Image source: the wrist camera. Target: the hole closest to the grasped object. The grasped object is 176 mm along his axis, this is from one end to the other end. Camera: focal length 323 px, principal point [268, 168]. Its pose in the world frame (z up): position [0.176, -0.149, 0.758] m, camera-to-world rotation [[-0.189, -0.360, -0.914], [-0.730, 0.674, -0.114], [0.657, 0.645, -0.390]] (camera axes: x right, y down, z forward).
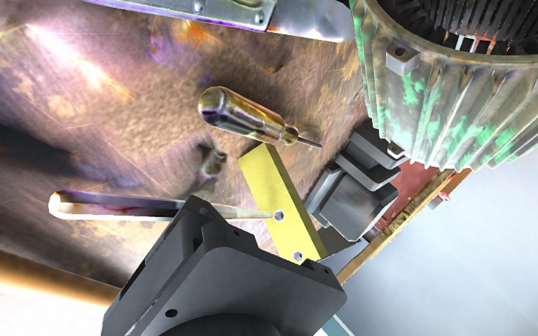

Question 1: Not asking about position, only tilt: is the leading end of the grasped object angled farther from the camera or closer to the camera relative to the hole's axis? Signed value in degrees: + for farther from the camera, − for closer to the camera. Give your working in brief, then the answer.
Leading end at [270, 215]
50 mm back along its center line: [235, 213]
If it were straight, that would be at [241, 218]
The difference has a component of 6.0 px farther from the camera
At about 1.15 px/mm, that's 6.0 / 1.15 = 5.2 mm
Its back end leans asin(5.2 / 50) = 6° that way, so its leading end points closer to the camera
Answer: -6
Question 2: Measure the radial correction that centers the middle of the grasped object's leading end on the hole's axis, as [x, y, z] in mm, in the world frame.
[1.1, -3.0, 3.4]
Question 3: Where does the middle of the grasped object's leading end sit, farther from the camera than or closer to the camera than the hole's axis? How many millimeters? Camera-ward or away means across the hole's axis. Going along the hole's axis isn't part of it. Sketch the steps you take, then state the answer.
Leading end at [270, 215], hole at [278, 215]
Gap along the axis ≈ 8.8 mm
Pushed straight in, it lands at [274, 215]
Its miss has a component of 4.7 px farther from the camera
Scale that way ≈ 1.01 px/mm
Offset = 4.7 / 1.01 = 4.7 mm
Answer: farther, 4.7 mm
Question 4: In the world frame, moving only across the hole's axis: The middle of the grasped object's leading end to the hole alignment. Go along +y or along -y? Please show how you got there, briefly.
Move down in the image ≈ 0.4 mm, along [-0.23, 0.63, 0.74]
Move farther from the camera ≈ -4.6 mm, along [-0.26, 0.69, -0.67]
y: 0.4 × 0.63 + -4.6 × 0.69 = -2.9 mm
Answer: -y
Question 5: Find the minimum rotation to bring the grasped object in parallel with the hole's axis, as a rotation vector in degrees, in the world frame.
[2, -6, -2]
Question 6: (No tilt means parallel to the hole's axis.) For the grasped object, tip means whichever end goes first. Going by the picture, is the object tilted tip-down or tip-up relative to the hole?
tip-down
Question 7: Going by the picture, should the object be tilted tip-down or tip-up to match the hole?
tip-up
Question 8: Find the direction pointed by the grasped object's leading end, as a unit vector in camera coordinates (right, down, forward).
[0.53, 0.16, 0.84]
